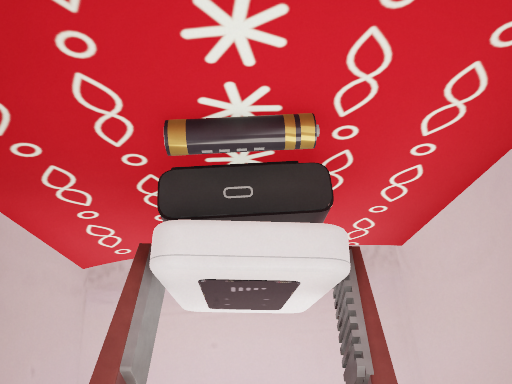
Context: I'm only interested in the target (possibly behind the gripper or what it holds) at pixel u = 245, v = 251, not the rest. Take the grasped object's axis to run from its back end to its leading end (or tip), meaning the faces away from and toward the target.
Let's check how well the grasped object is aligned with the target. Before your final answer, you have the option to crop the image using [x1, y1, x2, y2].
[150, 104, 430, 384]
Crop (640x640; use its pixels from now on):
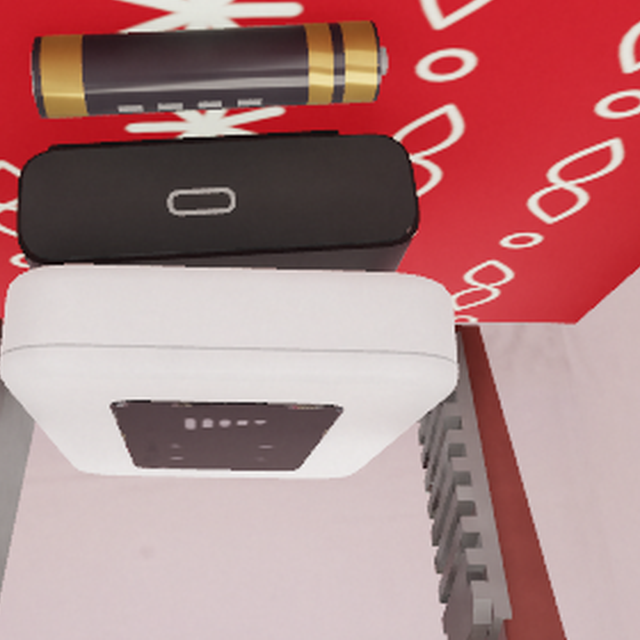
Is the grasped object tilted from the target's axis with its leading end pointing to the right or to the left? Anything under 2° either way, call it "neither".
right
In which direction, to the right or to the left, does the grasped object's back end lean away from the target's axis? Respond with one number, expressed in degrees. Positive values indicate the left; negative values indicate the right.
4.2
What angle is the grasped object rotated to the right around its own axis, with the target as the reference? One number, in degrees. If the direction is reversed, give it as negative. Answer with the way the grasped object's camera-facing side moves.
0.8
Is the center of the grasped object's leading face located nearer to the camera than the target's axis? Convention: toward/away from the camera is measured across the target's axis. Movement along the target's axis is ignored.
yes
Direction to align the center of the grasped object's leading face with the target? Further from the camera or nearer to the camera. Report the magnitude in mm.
further, 3.4 mm
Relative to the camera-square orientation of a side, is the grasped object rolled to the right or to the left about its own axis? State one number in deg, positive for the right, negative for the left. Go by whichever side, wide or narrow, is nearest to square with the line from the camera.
1.4
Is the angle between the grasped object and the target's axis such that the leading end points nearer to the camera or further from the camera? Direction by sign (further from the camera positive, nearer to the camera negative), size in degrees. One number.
-1.3
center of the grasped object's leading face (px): (222, 357)
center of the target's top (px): (217, 336)
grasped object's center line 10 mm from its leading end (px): (221, 417)
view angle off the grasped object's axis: 76.3°
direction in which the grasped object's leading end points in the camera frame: [0.01, -0.92, 0.39]
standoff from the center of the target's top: 4.6 mm
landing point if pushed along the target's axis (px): (221, 330)
